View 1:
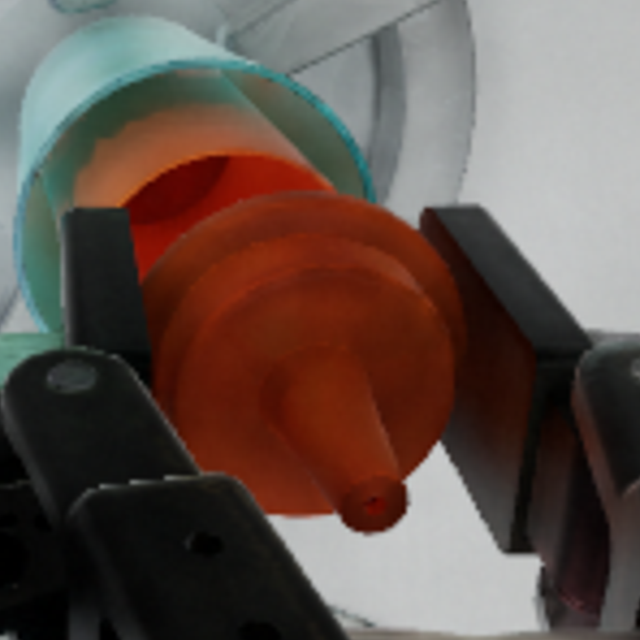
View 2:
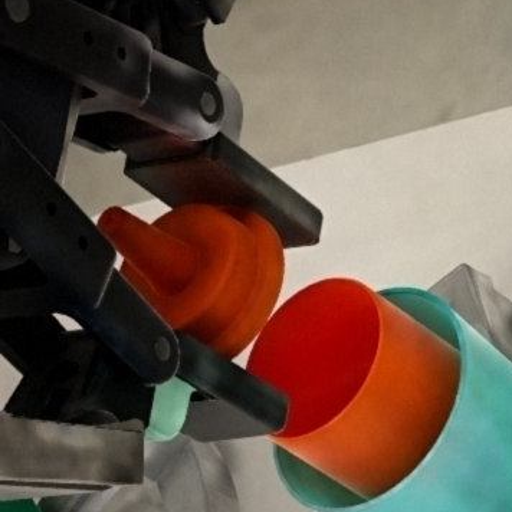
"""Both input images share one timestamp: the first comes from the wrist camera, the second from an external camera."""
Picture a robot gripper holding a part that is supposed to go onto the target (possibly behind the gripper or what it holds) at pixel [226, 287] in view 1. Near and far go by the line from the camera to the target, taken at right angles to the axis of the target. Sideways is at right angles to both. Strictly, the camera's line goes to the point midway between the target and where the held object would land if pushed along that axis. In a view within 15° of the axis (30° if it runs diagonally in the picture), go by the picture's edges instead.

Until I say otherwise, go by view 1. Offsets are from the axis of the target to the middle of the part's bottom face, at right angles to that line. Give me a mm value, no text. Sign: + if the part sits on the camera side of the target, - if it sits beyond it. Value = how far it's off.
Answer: 2
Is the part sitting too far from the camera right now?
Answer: No
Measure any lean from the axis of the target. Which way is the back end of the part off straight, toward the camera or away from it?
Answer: Away from the camera, by 5°.
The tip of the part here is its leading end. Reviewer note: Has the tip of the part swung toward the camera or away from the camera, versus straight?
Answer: The tip has swung 5° toward the camera.
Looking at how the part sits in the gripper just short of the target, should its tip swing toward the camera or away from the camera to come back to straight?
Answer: Its tip should swing 5° away from the camera.
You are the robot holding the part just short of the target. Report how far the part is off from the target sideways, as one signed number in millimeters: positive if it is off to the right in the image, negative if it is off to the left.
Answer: +3 mm
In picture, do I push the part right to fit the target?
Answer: No
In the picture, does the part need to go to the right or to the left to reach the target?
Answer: It needs to go to the left.
